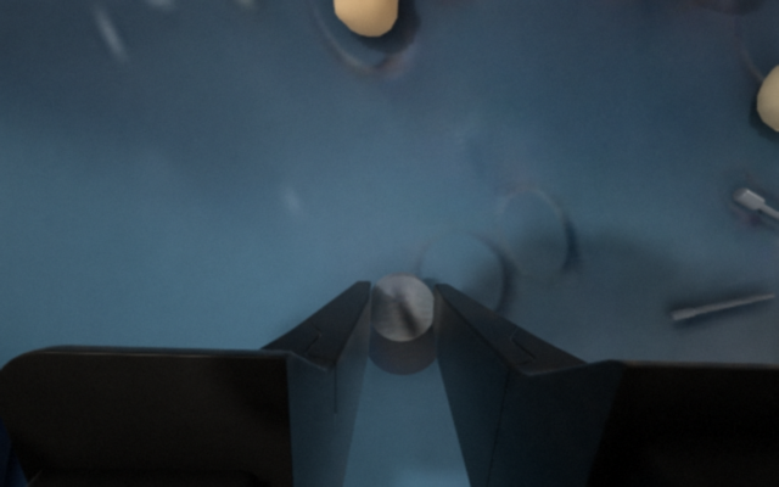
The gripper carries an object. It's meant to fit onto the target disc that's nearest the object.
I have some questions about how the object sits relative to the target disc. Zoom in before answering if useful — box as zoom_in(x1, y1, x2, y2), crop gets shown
zoom_in(240, 90, 570, 420)
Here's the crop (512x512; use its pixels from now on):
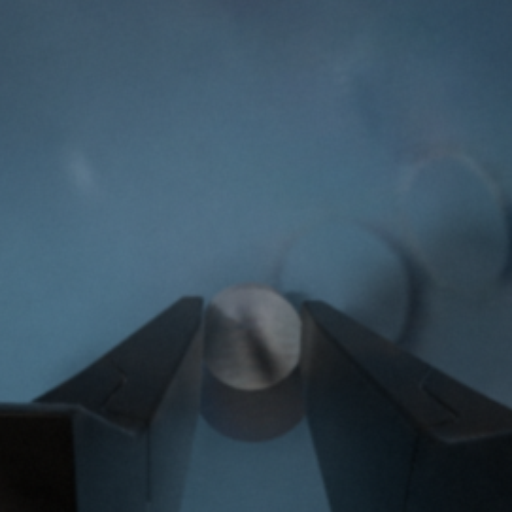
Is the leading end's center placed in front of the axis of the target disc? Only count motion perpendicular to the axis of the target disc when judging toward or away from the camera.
yes
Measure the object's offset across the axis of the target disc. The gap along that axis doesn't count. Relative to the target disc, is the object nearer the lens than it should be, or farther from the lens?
Nearer
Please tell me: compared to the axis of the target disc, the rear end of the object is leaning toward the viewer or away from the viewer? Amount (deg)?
2 degrees away
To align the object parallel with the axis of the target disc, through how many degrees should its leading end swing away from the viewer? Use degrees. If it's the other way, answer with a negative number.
2
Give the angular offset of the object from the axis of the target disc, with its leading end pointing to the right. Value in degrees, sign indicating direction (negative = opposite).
0
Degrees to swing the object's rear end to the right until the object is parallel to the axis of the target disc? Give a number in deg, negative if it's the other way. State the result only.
0
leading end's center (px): x=249, y=330
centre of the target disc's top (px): x=254, y=381
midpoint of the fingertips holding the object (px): x=243, y=324
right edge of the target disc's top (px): x=316, y=368
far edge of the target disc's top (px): x=266, y=441
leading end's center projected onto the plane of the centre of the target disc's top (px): x=244, y=310
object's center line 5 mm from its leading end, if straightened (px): x=251, y=337
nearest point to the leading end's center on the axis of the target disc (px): x=260, y=413
